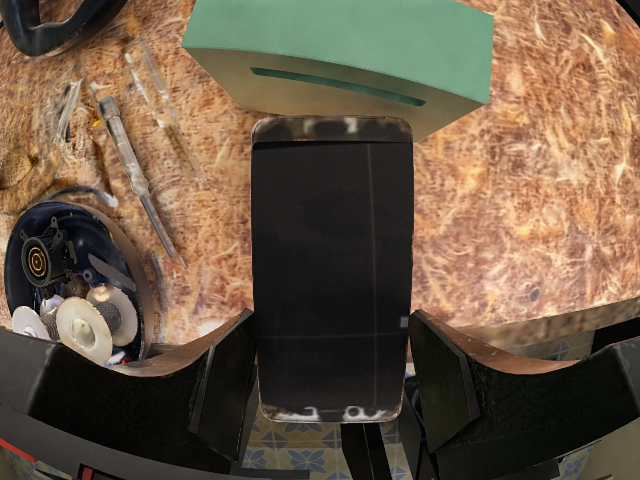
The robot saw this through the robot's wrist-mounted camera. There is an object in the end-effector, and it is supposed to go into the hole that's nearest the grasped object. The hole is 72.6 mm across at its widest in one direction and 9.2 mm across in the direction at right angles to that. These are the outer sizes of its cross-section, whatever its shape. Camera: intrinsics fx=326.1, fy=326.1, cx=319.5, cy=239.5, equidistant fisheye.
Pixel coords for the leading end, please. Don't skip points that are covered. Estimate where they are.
[332, 116]
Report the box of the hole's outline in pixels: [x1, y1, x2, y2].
[250, 67, 426, 106]
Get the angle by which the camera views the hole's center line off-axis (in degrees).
70°
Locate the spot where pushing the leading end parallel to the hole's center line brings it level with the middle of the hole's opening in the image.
[336, 95]
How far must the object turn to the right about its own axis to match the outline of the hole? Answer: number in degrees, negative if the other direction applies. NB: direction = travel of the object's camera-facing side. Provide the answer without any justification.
1
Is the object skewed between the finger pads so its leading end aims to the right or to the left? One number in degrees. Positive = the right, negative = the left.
0
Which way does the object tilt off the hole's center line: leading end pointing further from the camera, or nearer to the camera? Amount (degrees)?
further, 3°
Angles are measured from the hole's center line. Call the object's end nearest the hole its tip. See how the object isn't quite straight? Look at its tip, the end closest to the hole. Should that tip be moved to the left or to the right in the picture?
Right
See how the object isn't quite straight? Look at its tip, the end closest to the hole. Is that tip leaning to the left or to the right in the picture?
Left
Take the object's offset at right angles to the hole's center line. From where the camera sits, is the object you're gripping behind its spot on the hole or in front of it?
Behind
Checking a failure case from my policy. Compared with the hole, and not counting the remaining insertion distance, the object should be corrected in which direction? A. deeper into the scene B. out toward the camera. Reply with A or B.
B
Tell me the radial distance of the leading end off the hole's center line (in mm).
15 mm
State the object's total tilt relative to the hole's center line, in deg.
12°
